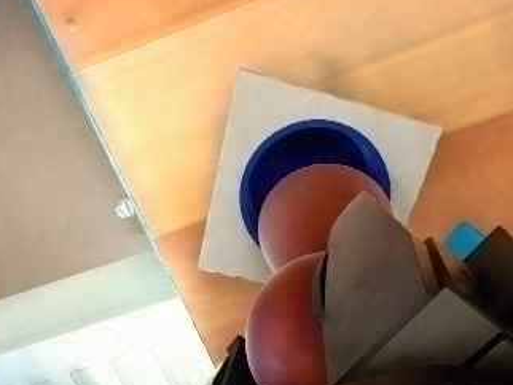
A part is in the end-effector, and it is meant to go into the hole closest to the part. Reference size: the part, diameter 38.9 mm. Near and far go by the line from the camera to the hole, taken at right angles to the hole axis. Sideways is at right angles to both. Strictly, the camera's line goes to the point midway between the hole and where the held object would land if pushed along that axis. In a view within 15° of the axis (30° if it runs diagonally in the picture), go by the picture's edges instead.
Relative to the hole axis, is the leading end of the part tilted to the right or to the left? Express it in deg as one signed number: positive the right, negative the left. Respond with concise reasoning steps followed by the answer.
Leading end at [325, 230]
10 mm back along its center line: [326, 243]
If it were straight, that would be at [330, 241]
The difference has a component of 4.6 px to the left
At about 3.73 px/mm, that's 4.6 / 3.73 = 1.2 mm
Its back end leans asin(1.2 / 10) = 7° that way, so its leading end points to the right
So: 7
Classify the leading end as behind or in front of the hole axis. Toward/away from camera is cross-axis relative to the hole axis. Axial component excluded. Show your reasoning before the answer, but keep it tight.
Leading end at [325, 230], hole at [315, 199]
Gap along the axis ≈ 9.7 mm
Pushed straight in, it lands at [322, 221]
Its miss has a component of 22.6 px away from the viewer
Scale that way ≈ 3.18 px/mm
Offset = 22.6 / 3.18 = 7.1 mm
So: Behind
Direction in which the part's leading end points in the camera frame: [0.06, -0.48, 0.88]
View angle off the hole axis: 14 deg
